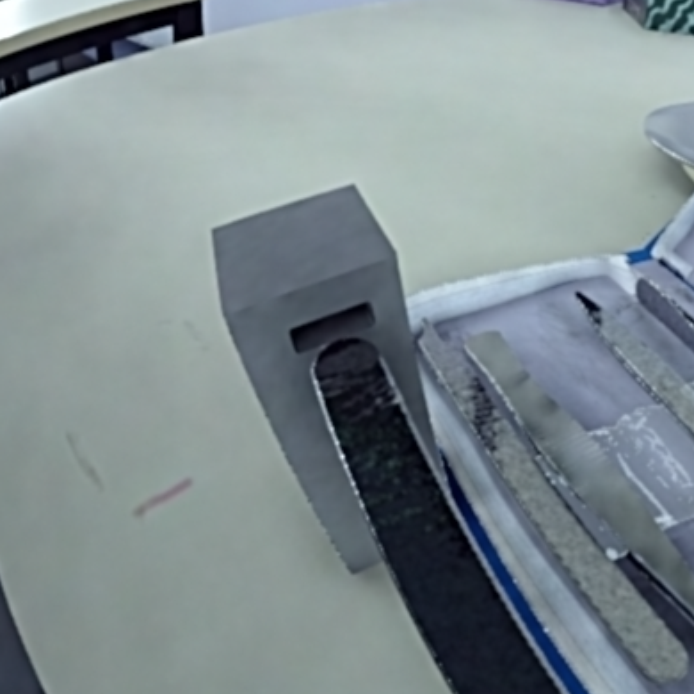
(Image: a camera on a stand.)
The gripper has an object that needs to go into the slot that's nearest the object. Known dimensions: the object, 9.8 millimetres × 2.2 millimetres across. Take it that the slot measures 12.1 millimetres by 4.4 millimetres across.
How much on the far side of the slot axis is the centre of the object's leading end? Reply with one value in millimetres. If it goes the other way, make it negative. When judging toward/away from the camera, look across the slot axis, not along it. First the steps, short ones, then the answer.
Leading end at x=337, y=344, slot at x=333, y=327
Gap along the axis ≈ 0.7 mm
Pushed straight in, it lands at x=336, y=341
Its miss has a component of 14.3 px to the far side
Scale that way ≈ 5.94 px/mm
Offset = 14.3 / 5.94 = 2.4 mm
Answer: 2.4
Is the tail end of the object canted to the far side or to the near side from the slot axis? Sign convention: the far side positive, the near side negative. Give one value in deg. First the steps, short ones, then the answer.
If it were straight, the object would be seen about 38° from end-on
It's seen about 42° from end-on
Its tail end leans 42 - 38 = 4° to the far side, so its leading end points to the near side
Answer: 4
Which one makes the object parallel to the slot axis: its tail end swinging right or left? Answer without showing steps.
right
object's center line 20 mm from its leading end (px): x=383, y=454
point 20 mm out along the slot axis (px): x=378, y=427
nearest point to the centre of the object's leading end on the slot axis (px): x=334, y=330
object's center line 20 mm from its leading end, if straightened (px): x=384, y=446
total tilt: 4°
